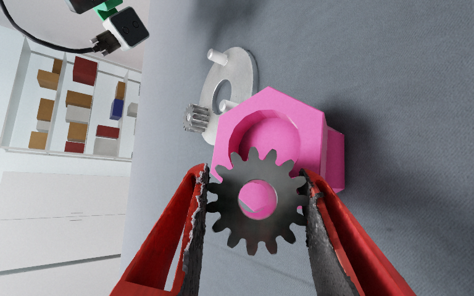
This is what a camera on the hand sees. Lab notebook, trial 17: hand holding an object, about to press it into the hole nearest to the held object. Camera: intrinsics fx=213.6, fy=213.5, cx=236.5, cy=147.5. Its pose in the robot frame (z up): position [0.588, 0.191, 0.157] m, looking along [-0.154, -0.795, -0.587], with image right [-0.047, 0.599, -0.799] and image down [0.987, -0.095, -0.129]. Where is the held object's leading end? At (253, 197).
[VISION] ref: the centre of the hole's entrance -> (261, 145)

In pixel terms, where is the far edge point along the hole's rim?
(230, 134)
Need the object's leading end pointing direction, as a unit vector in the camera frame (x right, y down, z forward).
[0.01, 0.20, 0.98]
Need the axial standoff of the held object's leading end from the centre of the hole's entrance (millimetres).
16.4 mm
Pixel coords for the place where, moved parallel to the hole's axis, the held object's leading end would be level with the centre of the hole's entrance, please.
(264, 198)
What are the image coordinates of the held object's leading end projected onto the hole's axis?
(251, 137)
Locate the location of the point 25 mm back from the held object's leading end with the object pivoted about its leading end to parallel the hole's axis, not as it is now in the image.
(230, 195)
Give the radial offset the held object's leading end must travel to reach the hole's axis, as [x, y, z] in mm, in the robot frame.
[-31.6, -4.0, -0.6]
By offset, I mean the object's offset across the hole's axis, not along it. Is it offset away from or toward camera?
Toward
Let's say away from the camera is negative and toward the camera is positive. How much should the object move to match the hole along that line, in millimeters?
-14.0 mm
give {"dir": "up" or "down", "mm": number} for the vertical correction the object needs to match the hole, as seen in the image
{"dir": "up", "mm": 28.7}
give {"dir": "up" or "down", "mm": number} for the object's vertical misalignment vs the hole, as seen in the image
{"dir": "down", "mm": 28.7}
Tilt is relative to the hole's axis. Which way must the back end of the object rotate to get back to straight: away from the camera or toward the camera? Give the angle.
Away from the camera, 25°
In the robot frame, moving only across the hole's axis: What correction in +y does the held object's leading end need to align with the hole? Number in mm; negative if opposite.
-4.0
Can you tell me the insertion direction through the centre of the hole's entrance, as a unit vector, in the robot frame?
[0.07, -0.45, -0.89]
